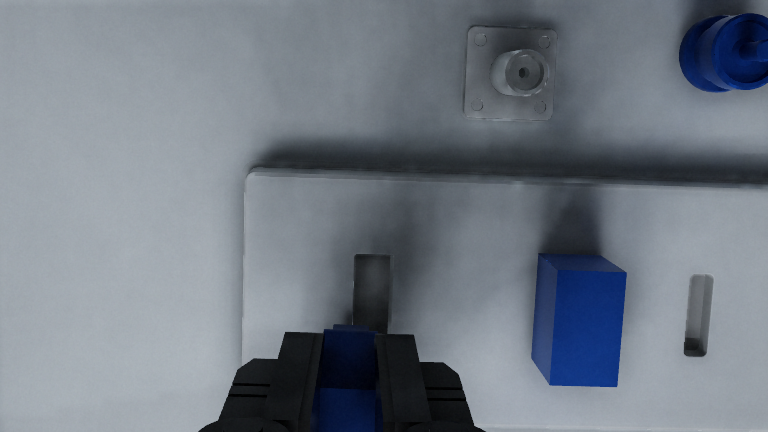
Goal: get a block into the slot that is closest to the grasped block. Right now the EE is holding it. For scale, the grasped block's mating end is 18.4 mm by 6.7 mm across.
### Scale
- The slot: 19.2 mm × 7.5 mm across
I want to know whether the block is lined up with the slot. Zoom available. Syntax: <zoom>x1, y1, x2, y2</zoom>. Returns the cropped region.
<zoom>190, 122, 500, 432</zoom>
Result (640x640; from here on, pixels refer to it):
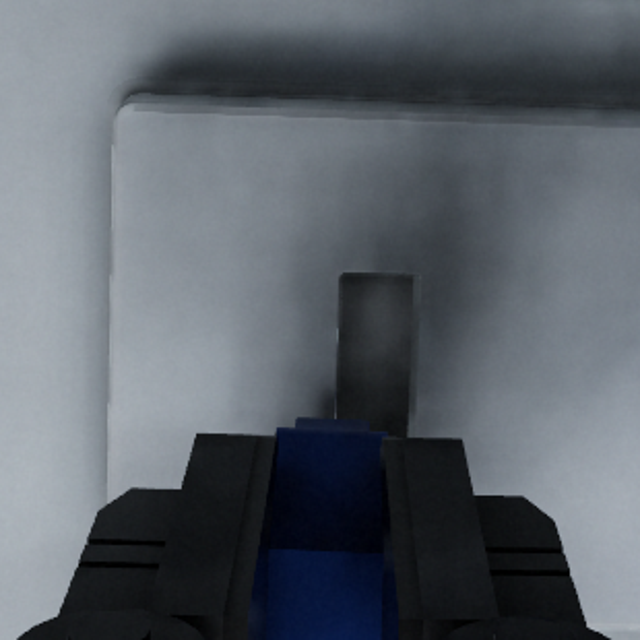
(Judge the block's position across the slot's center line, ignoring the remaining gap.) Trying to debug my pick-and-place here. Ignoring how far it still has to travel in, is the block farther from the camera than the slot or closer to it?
Farther
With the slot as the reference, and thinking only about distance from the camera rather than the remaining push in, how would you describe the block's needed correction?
Closer to the camera
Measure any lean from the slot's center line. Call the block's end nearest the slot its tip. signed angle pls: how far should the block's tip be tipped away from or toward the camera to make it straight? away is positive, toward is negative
-2°
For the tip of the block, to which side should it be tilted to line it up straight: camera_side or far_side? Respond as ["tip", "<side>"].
["tip", "camera_side"]
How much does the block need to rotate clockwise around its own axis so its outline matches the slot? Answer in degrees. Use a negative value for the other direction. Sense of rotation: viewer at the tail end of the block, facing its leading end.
-2
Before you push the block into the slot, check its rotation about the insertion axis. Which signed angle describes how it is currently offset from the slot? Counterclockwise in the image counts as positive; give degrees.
-2°
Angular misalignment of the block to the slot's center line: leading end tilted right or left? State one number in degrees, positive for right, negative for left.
+1
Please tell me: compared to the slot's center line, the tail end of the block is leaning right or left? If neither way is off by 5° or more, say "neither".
neither
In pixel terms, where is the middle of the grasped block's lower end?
(327, 515)
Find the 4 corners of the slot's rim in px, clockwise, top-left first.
(337, 275), (417, 275), (413, 475), (334, 475)
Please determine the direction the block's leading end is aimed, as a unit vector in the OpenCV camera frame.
[-0.03, -0.12, 0.99]
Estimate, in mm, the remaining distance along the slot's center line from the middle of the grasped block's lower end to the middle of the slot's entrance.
Hard to tell when looking along the axis: about 0 to 5 mm. A side view would settle it.
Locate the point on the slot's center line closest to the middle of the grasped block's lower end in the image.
(376, 383)
